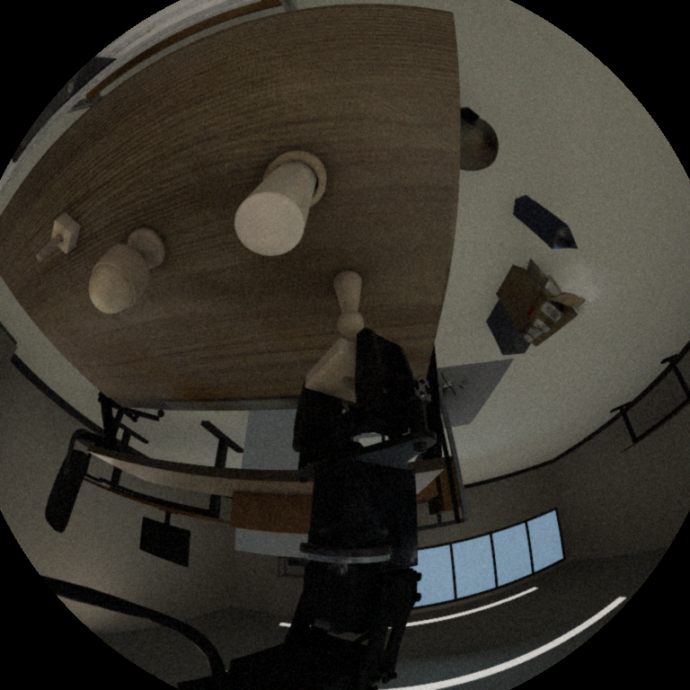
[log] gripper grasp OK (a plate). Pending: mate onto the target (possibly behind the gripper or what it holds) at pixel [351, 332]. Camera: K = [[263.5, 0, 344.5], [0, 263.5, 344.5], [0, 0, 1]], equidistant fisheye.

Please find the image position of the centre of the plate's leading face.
(354, 368)
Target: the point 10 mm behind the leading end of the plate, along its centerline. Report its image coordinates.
(354, 383)
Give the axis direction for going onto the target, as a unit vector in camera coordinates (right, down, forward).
[-0.03, -0.76, 0.65]
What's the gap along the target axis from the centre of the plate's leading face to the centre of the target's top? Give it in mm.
36 mm
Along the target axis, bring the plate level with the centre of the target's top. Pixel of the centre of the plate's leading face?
(351, 326)
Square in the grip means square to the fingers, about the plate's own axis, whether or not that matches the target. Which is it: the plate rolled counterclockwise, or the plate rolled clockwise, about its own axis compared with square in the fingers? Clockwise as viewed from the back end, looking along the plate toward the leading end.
Counterclockwise
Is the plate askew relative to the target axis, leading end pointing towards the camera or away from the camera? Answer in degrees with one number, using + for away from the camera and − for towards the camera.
-1
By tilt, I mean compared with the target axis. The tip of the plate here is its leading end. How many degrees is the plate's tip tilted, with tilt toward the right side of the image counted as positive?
3°
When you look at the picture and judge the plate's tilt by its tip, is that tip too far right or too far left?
The tip is too far right.
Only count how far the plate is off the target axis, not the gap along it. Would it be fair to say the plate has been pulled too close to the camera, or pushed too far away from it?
pulled
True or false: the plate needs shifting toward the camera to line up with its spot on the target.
False
